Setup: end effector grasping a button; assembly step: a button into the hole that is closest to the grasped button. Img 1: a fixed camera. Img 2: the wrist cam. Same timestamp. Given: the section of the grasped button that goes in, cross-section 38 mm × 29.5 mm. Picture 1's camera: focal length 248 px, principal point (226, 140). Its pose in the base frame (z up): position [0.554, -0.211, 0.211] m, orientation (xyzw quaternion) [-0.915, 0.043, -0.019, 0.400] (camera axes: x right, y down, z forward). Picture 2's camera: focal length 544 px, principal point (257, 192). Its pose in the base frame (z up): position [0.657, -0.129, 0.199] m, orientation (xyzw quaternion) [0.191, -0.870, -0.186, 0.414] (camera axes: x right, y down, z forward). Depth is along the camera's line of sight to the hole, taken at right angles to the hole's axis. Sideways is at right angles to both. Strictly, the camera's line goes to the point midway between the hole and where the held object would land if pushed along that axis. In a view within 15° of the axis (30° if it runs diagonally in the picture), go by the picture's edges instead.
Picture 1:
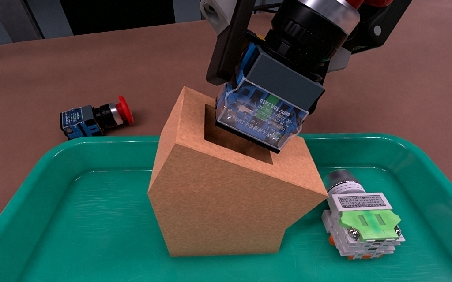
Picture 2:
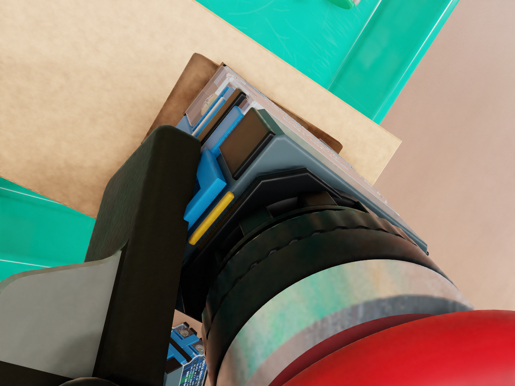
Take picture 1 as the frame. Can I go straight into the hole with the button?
Not yet. Swing the button's rear end 3° to the right and 6° toward the viewer, pivoting on its leading end. Twist it 6° anticlockwise, as seen from its rear end. Then push it straight in.
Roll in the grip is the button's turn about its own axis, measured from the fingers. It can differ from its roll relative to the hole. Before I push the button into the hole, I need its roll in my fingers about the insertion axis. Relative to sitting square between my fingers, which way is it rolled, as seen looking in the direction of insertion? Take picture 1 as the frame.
Clockwise
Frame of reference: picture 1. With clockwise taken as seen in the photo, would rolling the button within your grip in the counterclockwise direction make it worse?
No
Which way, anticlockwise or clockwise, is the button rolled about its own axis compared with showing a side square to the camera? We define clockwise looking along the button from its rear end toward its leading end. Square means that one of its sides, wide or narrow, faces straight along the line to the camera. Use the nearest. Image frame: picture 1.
anticlockwise
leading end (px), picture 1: (244, 125)
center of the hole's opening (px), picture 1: (238, 133)
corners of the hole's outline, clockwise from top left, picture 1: (204, 103), (263, 128), (273, 165), (204, 139)
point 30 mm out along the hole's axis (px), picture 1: (271, 88)
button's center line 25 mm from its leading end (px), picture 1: (272, 83)
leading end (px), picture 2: (243, 170)
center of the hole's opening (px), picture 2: (237, 162)
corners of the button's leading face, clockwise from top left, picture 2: (222, 61), (348, 162), (261, 261), (129, 179)
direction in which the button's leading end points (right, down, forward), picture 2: [-0.22, -0.43, 0.88]
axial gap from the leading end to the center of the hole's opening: 6.2 mm
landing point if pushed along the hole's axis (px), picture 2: (235, 162)
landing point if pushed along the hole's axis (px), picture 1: (238, 133)
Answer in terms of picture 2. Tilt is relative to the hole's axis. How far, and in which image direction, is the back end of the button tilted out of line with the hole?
3° to the left
